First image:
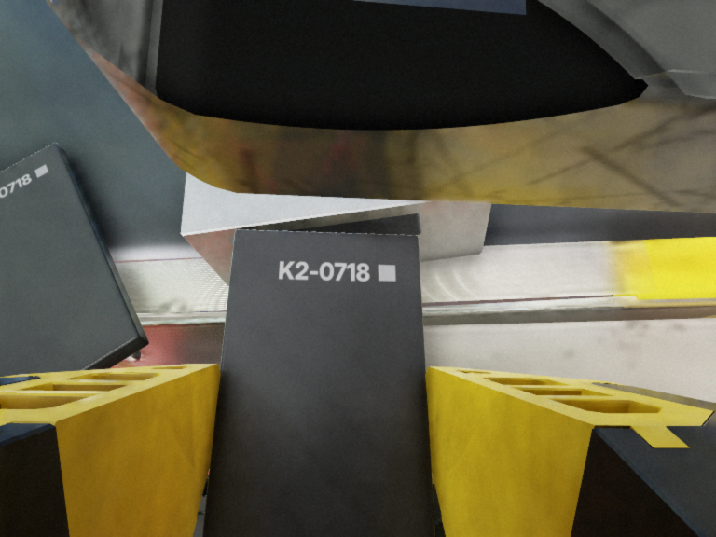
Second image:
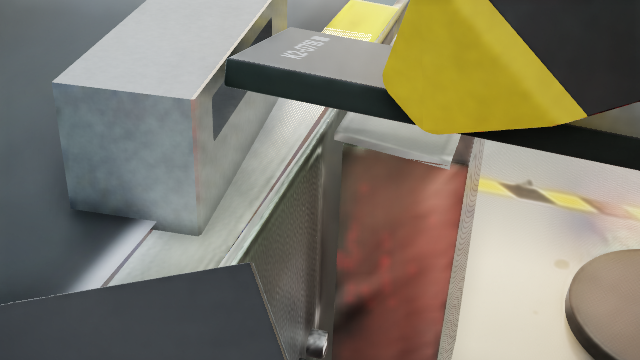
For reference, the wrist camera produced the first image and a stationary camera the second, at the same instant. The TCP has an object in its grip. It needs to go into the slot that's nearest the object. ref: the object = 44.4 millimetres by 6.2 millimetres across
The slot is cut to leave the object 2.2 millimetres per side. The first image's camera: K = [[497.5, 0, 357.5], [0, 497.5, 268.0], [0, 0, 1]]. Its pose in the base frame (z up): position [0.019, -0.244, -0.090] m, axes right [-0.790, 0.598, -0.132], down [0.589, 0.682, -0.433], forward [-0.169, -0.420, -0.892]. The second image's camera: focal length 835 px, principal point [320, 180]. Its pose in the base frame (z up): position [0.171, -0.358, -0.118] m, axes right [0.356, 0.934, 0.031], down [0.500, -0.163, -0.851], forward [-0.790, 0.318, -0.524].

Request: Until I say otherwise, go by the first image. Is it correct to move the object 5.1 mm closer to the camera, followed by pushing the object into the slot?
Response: No. That move goes the wrong way. Tilt the object's tail end 4° right and 3° closer to the camera, pivoting on its leading end. Turn it 12° counterclockwise, as seen from its tail end. Shift the object 5.1 mm farther from the camera. Then slide it straight in.
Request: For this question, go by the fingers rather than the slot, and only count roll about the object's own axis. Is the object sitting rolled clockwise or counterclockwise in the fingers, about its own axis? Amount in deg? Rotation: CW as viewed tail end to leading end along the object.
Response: 1° counterclockwise
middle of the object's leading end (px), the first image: [327, 237]
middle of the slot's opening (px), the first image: [327, 236]
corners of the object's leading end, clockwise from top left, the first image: [234, 228], [419, 234], [414, 245], [238, 239]
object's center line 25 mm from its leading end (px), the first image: [325, 335]
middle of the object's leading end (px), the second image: [259, 53]
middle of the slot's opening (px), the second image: [245, 73]
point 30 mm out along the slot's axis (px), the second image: [372, 88]
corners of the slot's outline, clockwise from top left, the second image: [271, 15], [271, 54], [213, 142], [211, 97]
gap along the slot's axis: 3.1 mm
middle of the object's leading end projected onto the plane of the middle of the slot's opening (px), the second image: [246, 52]
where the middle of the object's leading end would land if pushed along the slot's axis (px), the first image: [327, 226]
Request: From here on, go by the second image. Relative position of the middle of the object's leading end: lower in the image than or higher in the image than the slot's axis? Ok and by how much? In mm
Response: 4.9 mm higher
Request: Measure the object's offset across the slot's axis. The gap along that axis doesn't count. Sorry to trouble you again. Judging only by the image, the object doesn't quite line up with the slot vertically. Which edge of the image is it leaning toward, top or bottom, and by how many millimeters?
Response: Top, 4.9 mm
